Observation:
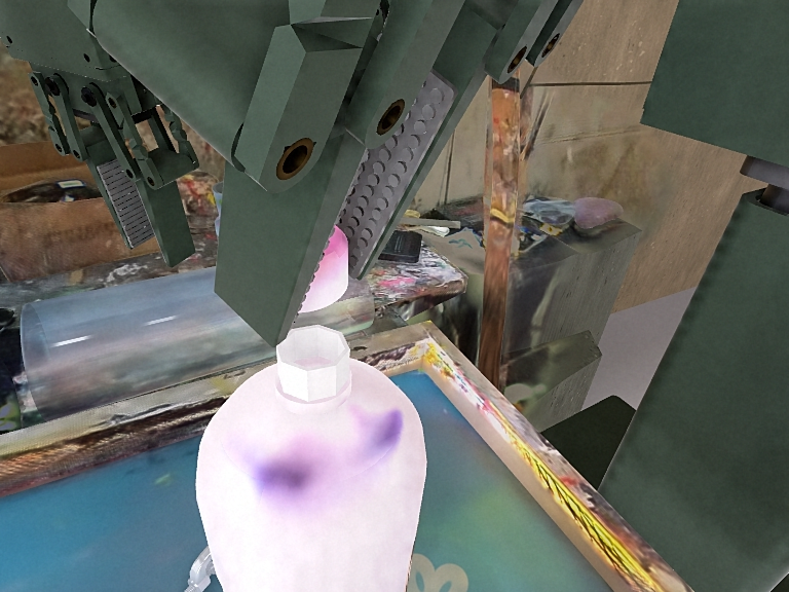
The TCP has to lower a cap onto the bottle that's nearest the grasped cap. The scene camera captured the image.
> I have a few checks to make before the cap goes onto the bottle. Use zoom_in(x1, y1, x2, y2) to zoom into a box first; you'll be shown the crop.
zoom_in(220, 230, 380, 390)
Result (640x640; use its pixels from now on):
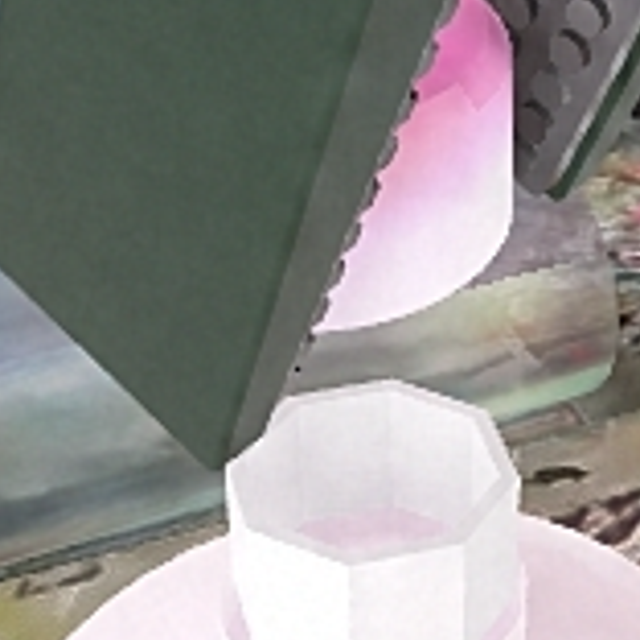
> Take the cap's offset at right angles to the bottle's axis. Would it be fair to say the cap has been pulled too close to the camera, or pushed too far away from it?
pushed
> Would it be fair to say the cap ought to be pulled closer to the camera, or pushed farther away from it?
pulled
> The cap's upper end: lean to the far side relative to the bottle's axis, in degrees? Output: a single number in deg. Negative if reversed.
-5
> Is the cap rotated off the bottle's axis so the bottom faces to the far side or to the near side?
far side
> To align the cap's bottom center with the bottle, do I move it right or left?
right
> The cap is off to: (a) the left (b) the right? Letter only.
a
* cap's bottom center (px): (325, 213)
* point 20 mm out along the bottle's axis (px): (367, 247)
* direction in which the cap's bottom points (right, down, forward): [-0.05, 0.78, 0.63]
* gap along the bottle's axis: 1.9 cm
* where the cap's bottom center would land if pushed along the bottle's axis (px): (333, 420)
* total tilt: 6 deg
